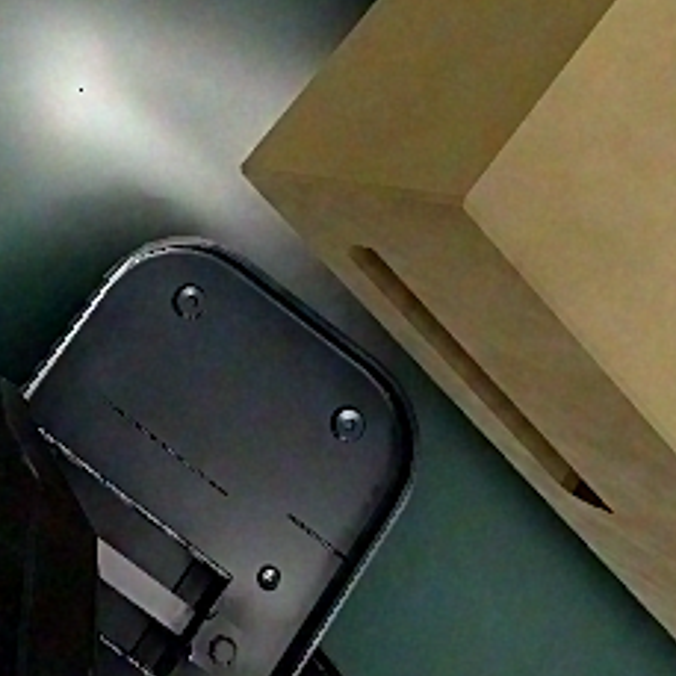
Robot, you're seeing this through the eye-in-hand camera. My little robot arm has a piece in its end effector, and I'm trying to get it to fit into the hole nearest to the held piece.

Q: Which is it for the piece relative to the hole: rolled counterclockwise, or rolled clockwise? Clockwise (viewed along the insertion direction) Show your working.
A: Across its leading end, its midline runs from (201, 228) to (412, 391)
Matched to the hole, that would run from (219, 227) to (388, 387)
So it's rolled about 21° counterclockwise
=> Counterclockwise
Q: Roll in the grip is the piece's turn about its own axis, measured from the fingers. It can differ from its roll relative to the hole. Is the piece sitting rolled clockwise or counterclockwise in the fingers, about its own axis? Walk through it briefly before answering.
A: Across its leading end, its midline runs from (201, 228) to (412, 391)
Square in the fingers, that would run from (219, 227) to (389, 387)
So it's rolled about 20° counterclockwise
=> Counterclockwise
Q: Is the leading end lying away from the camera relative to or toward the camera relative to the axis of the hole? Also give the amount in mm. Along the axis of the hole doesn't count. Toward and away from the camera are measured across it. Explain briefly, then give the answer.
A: Leading end at (306, 310), hole at (478, 381)
Gap along the axis ≈ 2.8 mm
Pushed straight in, it lands at (322, 290)
Its miss has a component of 21.9 px away from the camera
Scale that way ≈ 2.47 px/mm
Offset = 21.9 / 2.47 = 8.9 mm
=> Away, 8.9 mm
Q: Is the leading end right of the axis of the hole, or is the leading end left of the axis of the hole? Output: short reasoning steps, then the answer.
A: Leading end at (306, 310), hole at (478, 381)
Gap along the axis ≈ 2.8 mm
Pushed straight in, it lands at (322, 290)
Its miss has a component of 178.8 px left
Scale that way ≈ 9.65 px/mm
Offset = 178.8 / 9.65 = 18.5 mm
=> Left
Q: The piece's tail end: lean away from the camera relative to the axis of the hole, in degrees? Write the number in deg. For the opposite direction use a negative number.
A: 0
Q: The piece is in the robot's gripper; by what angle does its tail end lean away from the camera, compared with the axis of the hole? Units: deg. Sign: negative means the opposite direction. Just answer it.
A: 0
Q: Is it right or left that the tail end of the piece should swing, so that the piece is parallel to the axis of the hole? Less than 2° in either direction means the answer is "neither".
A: Left
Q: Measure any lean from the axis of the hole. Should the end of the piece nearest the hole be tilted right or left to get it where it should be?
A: right
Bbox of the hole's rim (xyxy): [344, 245, 613, 514]
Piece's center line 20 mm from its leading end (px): (204, 458)
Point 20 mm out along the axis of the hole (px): (363, 538)
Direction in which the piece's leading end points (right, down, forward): [0.59, -0.76, 0.27]
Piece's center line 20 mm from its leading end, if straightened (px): (196, 451)
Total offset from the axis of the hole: 20.5 mm
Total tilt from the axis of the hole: 3°
